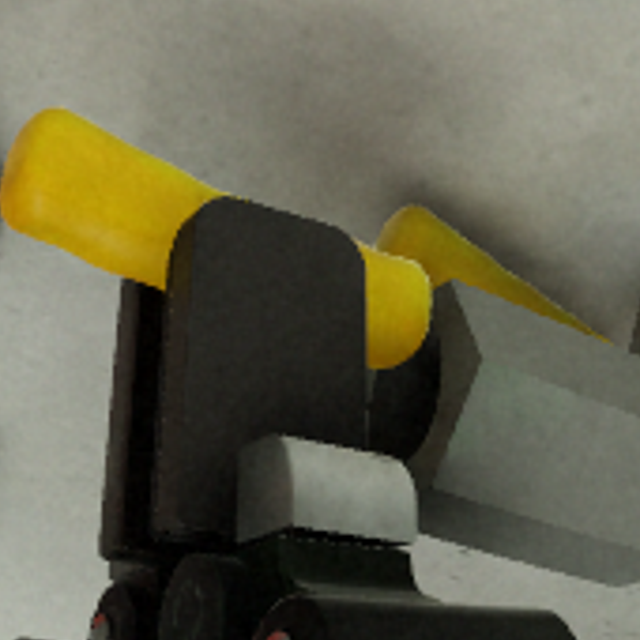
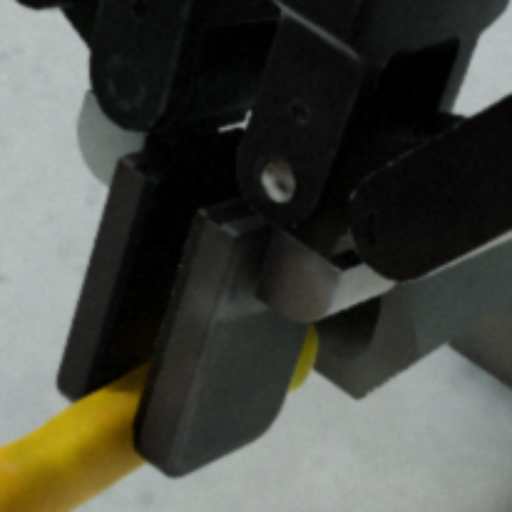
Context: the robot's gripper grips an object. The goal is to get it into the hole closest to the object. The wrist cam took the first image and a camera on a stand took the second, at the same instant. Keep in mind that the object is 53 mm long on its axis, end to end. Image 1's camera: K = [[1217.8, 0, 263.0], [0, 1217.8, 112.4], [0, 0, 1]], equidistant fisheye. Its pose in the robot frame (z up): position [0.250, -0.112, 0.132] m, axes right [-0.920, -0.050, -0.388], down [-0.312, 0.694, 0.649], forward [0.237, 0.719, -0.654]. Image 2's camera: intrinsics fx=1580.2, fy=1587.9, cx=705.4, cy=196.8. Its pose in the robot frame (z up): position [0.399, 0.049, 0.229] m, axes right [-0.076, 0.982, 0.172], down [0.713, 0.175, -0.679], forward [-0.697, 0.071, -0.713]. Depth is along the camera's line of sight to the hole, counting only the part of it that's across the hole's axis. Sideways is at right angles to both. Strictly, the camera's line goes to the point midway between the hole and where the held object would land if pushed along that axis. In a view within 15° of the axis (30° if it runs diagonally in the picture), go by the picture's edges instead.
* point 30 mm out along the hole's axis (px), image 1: [187, 316]
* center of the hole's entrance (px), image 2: [334, 298]
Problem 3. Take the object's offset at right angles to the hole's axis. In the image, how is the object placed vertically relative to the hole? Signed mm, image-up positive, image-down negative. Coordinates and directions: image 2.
-2 mm
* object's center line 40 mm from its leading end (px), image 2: [68, 463]
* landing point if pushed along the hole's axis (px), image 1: [425, 326]
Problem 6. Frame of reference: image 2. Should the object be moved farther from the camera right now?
No
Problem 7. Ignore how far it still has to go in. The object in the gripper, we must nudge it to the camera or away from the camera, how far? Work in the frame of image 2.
To the camera, 9 mm.
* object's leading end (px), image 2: [296, 338]
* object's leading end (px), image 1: [413, 321]
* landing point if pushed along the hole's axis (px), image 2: [304, 333]
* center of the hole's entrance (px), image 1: [403, 396]
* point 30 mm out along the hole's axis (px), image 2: [175, 388]
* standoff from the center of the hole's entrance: 2 mm
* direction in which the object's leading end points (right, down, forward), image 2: [0.48, -0.31, 0.82]
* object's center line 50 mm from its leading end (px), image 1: [40, 168]
